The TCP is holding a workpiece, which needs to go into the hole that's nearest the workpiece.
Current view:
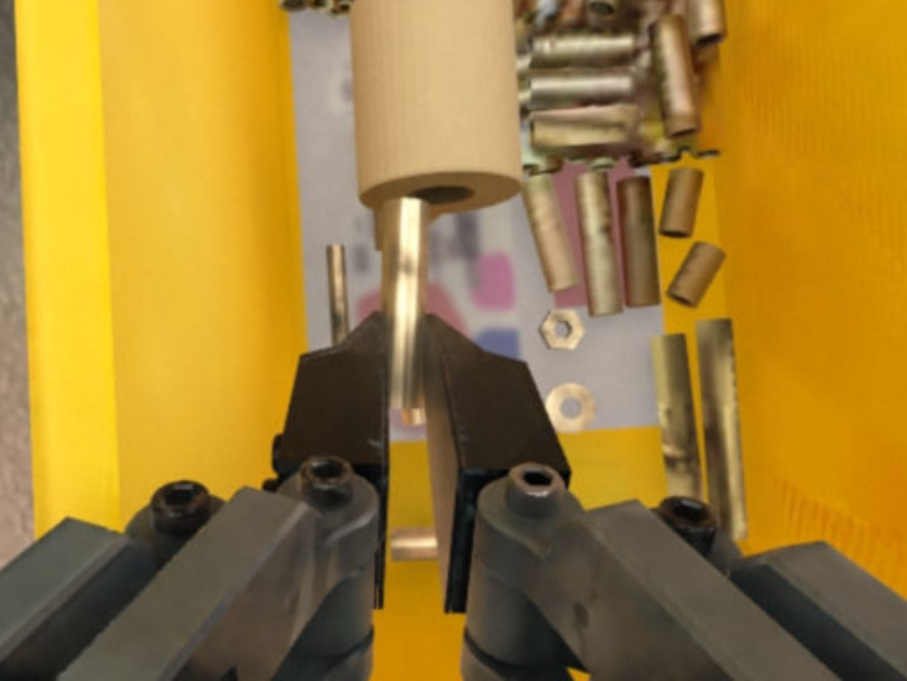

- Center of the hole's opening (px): (440, 195)
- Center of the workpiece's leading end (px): (406, 204)
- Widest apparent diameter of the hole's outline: 71 px
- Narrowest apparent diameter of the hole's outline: 18 px
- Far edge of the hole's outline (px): (439, 204)
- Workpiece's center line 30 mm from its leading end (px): (401, 369)
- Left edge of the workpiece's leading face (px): (383, 204)
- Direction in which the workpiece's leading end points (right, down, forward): [0.03, -1.00, 0.06]
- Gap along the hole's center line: 2.4 mm
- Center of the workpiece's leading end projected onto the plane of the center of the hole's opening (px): (405, 191)

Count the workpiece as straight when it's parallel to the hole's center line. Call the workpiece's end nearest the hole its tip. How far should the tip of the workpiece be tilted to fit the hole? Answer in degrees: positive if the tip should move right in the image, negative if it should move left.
-5°

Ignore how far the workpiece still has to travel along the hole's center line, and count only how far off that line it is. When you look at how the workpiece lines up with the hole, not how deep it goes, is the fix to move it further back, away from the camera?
Yes

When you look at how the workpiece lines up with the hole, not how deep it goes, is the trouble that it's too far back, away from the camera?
No
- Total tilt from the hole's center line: 5°
